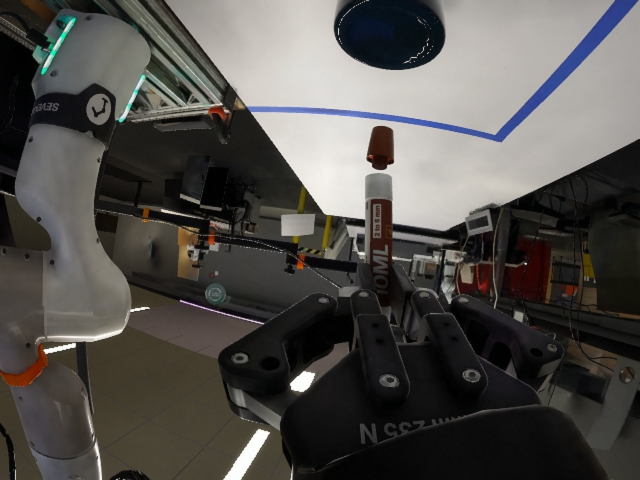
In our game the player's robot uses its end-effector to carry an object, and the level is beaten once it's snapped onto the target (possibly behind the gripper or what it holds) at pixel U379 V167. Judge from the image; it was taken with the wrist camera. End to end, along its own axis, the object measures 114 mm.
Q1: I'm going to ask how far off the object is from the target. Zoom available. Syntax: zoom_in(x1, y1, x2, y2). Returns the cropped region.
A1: zoom_in(340, 120, 440, 220)
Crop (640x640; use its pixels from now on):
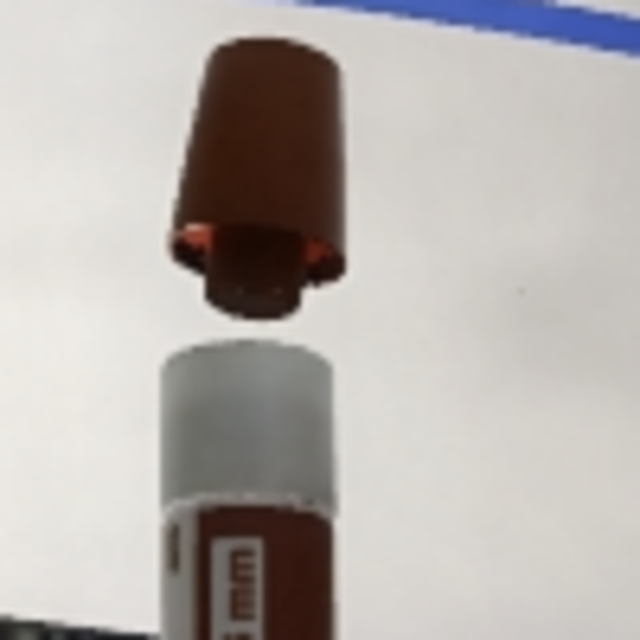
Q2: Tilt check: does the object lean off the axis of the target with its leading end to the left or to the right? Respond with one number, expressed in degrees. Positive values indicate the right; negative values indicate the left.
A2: -7
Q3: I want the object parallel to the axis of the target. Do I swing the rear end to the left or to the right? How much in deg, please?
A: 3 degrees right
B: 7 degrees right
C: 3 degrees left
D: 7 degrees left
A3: D
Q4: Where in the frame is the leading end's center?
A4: (246, 369)
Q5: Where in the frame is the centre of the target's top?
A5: (251, 306)
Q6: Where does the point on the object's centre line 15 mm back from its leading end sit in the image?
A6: (248, 510)
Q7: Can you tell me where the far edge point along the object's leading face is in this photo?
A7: (244, 398)
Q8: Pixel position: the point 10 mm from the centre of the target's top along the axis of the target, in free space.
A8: (242, 398)
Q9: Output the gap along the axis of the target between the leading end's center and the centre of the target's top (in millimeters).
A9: 7
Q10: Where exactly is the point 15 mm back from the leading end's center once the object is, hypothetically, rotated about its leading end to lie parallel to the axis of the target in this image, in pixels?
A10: (231, 511)
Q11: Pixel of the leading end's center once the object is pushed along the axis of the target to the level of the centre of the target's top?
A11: (253, 305)
